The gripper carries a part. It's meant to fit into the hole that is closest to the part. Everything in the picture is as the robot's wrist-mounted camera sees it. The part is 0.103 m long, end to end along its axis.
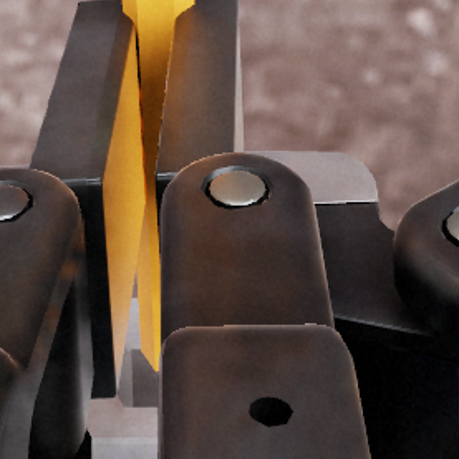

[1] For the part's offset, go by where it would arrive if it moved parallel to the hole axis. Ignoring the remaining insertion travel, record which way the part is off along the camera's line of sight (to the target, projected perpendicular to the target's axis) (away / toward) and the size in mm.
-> Toward, 2 mm
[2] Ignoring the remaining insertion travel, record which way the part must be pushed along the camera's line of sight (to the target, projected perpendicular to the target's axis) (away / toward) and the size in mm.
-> Away, 2 mm
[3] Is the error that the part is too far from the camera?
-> No
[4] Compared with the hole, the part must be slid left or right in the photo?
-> Left
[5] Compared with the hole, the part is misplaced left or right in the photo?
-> Right
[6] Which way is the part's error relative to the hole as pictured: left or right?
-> Right
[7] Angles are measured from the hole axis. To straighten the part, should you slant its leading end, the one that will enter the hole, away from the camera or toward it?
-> away
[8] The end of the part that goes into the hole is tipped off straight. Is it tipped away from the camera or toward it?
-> toward
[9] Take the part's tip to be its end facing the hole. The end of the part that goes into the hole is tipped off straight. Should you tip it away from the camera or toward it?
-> away
